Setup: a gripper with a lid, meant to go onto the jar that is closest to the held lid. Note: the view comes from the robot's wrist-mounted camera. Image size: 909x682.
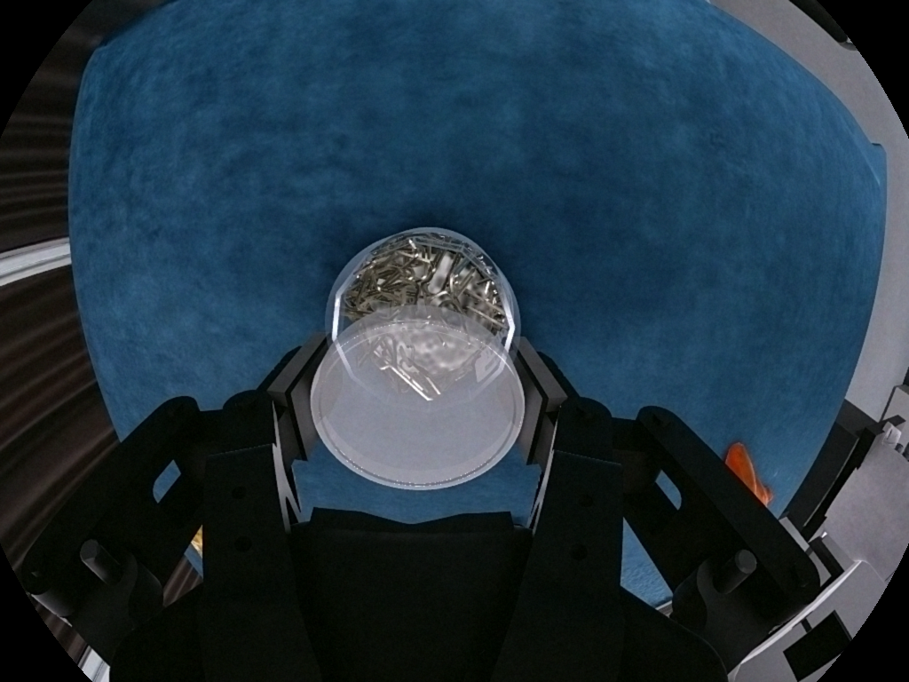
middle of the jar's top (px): (420, 332)
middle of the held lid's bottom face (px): (417, 401)
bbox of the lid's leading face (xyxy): [318, 305, 518, 470]
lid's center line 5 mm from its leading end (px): (417, 412)
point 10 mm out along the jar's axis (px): (417, 346)
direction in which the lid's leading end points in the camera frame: [-0.06, -0.43, 0.90]
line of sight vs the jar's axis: 20.1°
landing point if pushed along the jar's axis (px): (418, 393)
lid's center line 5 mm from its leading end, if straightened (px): (416, 411)
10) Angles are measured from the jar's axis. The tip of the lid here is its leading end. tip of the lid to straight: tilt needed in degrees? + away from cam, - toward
+4.2°
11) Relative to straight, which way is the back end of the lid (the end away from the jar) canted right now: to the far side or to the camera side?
Far side
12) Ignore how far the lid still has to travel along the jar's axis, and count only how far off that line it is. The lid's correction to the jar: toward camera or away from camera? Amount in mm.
Toward camera, 18.7 mm.
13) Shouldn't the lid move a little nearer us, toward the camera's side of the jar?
Yes
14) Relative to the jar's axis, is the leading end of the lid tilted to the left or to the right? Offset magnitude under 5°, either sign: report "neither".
neither
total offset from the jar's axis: 18.9 mm
